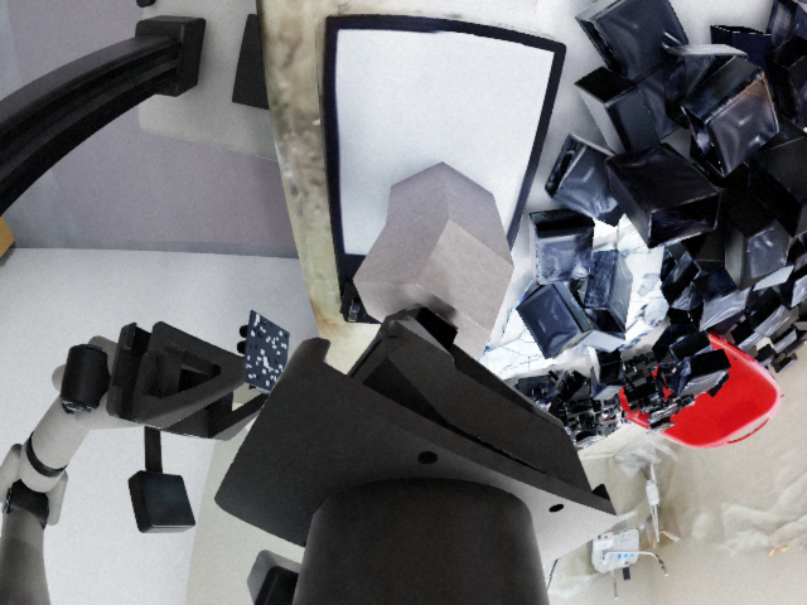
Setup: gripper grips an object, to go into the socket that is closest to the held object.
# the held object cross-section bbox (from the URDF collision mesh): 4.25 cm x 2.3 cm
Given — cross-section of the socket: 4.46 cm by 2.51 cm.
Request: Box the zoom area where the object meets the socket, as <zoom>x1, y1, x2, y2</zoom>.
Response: <zoom>370, 260, 500, 390</zoom>
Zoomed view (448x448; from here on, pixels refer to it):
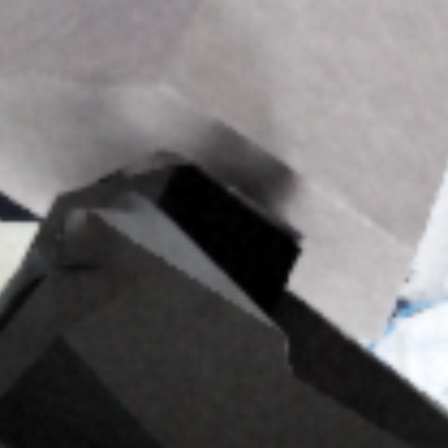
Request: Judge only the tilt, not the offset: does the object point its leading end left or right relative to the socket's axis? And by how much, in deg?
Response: Right, 1°
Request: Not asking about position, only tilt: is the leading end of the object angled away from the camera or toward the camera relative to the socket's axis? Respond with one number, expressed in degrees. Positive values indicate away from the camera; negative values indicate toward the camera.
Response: 1
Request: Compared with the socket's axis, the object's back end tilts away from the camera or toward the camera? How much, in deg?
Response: Toward, 1°
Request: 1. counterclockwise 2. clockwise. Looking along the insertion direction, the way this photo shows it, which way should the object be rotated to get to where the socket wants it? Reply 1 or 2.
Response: 1
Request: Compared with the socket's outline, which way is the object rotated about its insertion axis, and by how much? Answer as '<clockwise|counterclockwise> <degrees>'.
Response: clockwise 7
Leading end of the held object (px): (172, 216)
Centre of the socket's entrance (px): (173, 217)
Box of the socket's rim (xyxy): [58, 146, 311, 273]
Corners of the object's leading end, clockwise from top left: (53, 191), (190, 155), (310, 245), (158, 264)
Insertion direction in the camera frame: [0.42, -0.83, 0.36]
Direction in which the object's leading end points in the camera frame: [0.43, -0.82, 0.37]
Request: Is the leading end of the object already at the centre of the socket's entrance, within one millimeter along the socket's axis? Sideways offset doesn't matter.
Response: Yes
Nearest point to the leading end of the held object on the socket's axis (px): (171, 222)
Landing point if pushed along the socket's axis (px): (174, 212)
